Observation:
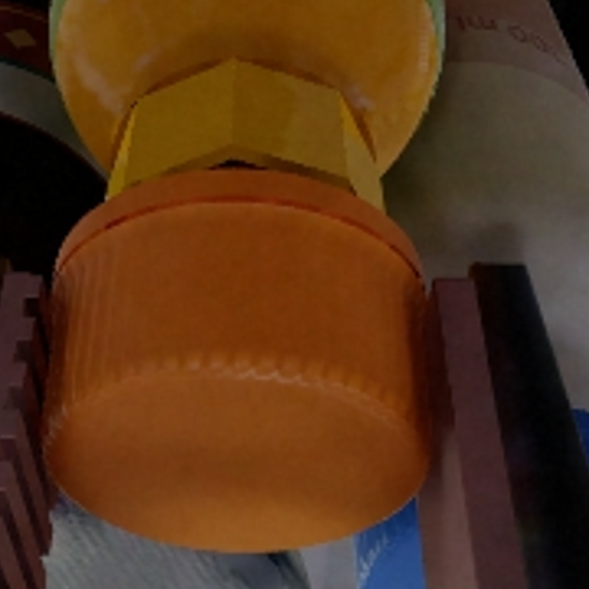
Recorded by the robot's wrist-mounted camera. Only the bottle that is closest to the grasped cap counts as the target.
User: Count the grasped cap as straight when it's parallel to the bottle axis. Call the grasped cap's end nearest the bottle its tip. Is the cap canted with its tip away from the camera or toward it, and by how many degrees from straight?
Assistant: Tip toward the camera, 10°
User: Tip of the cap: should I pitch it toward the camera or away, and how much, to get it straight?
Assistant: Away, 10°
